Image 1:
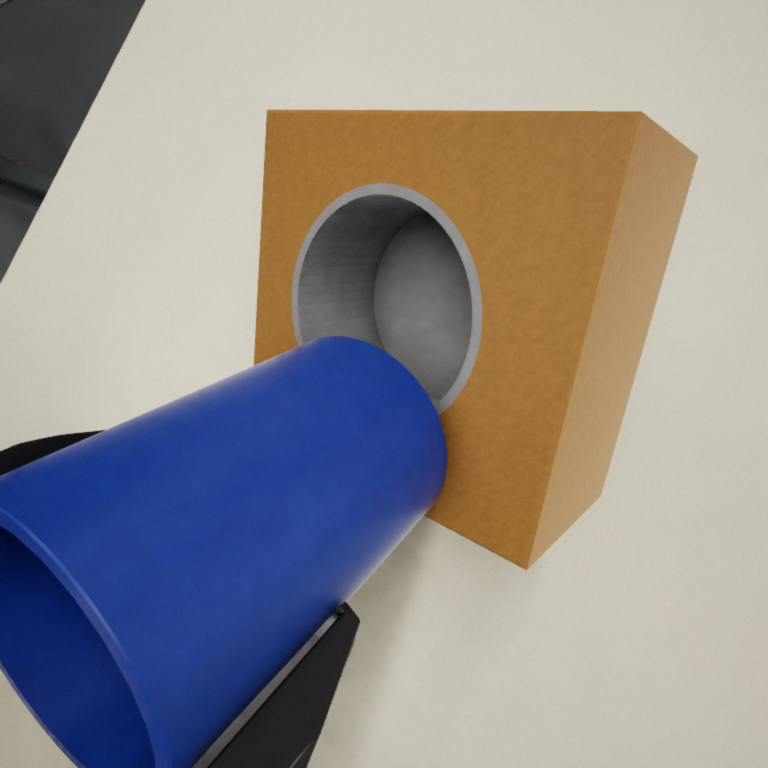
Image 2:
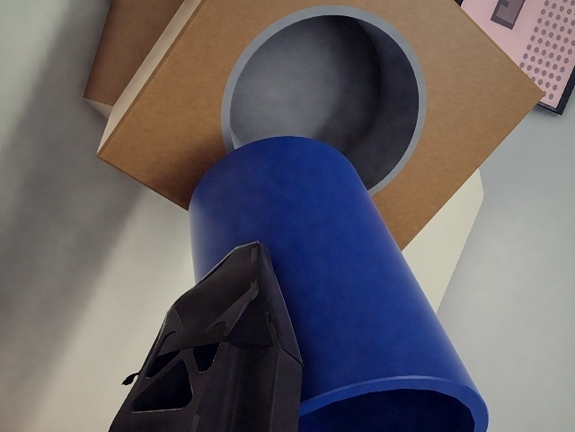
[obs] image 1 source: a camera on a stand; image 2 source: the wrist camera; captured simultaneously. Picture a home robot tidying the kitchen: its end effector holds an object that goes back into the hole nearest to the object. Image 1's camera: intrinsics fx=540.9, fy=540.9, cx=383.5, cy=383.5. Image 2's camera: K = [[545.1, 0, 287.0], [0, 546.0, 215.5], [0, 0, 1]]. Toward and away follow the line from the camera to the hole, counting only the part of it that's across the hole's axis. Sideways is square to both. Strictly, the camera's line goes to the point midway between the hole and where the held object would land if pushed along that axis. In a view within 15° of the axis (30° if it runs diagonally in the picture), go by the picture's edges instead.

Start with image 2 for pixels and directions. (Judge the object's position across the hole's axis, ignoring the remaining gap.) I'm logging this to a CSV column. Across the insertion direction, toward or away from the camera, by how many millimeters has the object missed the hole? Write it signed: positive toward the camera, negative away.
-15.2
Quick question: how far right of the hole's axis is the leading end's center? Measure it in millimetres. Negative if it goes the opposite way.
-25.0
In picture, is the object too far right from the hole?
No
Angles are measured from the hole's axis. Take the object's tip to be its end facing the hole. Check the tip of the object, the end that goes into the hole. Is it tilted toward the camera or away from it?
Toward the camera
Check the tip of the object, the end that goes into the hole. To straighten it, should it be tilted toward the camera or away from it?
Away from it
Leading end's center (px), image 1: [354, 435]
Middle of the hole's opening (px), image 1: [373, 312]
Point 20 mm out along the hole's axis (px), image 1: [312, 319]
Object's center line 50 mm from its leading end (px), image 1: [188, 555]
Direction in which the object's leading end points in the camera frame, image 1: [0.52, -0.33, 0.79]
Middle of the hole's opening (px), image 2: [326, 117]
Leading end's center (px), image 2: [277, 213]
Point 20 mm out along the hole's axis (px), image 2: [346, 141]
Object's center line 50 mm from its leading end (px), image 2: [323, 356]
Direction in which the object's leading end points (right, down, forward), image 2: [-0.21, -0.61, 0.76]
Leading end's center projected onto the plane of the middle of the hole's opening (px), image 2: [273, 203]
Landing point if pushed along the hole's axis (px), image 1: [371, 429]
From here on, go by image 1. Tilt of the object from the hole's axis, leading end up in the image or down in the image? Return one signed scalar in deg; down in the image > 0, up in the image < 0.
-11
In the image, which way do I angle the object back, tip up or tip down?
Tip down
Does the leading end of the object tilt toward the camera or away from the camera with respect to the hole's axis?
Away
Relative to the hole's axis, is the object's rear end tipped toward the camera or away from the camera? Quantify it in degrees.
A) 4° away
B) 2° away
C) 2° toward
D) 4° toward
D
